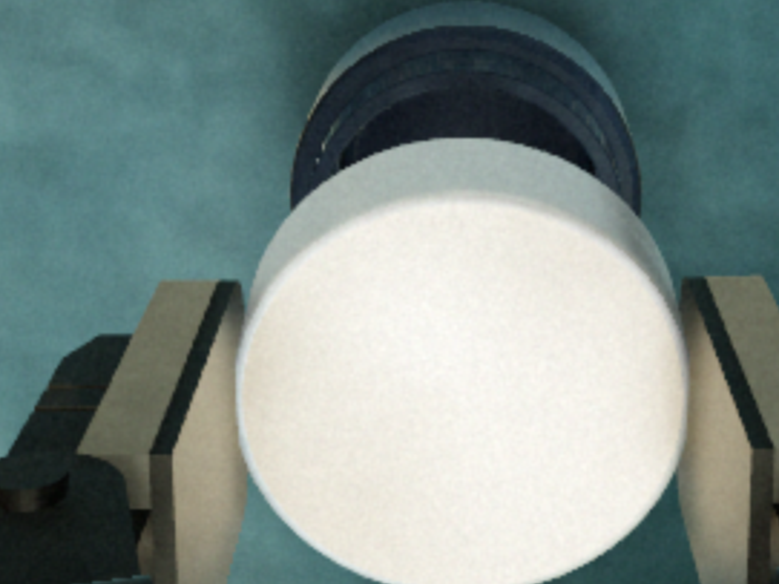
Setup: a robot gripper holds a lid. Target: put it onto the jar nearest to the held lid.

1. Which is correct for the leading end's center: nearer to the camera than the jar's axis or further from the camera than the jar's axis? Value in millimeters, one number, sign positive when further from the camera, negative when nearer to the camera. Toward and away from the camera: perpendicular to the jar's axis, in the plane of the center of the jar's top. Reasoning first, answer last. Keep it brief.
Leading end at (462,336), jar at (464,227)
Gap along the axis ≈ 33.5 mm
Pushed straight on, it lands at (467,229)
Its miss has a component of 1.7 px further from the camera
Scale that way ≈ 8.62 px/mm
Offset = 1.7 / 8.62 = 0.2 mm
Final answer: 0.2
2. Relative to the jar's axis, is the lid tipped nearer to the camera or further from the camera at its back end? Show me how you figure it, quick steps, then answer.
If it were straight, the lid would be seen about 20° from end-on
It's seen about 29° from end-on
Its back end leans 29 - 20 = 9° further from the camera, so its leading end points nearer to the camera
Final answer: Further
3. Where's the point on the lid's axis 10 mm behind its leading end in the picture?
(462,392)
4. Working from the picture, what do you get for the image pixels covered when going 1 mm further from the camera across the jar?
8.6
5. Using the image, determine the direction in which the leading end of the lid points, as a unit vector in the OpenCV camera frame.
[-0.01, -0.33, 0.94]
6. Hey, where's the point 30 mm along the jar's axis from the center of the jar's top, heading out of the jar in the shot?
(459,320)
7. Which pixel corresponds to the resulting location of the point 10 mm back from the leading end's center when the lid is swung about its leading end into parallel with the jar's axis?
(461,376)
